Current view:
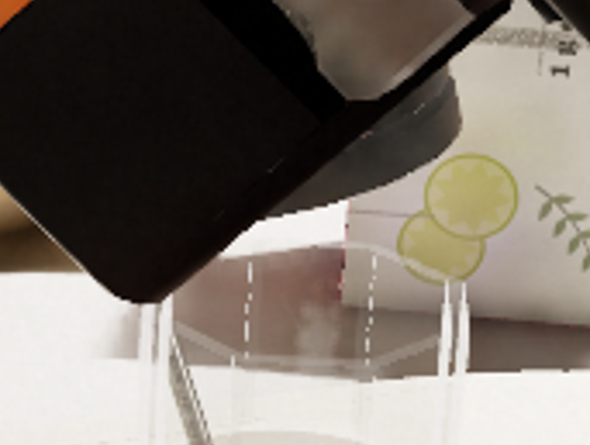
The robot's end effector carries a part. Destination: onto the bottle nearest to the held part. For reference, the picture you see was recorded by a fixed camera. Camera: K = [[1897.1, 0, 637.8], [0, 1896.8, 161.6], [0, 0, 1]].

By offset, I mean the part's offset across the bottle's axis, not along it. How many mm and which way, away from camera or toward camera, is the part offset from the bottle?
11.9 mm away from the camera.

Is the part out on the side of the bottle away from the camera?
Yes

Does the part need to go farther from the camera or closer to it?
Closer to the camera, by 11.9 mm.

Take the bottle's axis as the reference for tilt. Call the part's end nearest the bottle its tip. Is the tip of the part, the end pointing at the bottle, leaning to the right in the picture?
Yes

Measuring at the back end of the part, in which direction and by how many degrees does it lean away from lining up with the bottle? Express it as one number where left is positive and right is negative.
+15°

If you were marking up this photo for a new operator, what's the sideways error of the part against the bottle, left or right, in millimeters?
Left, 3.6 mm
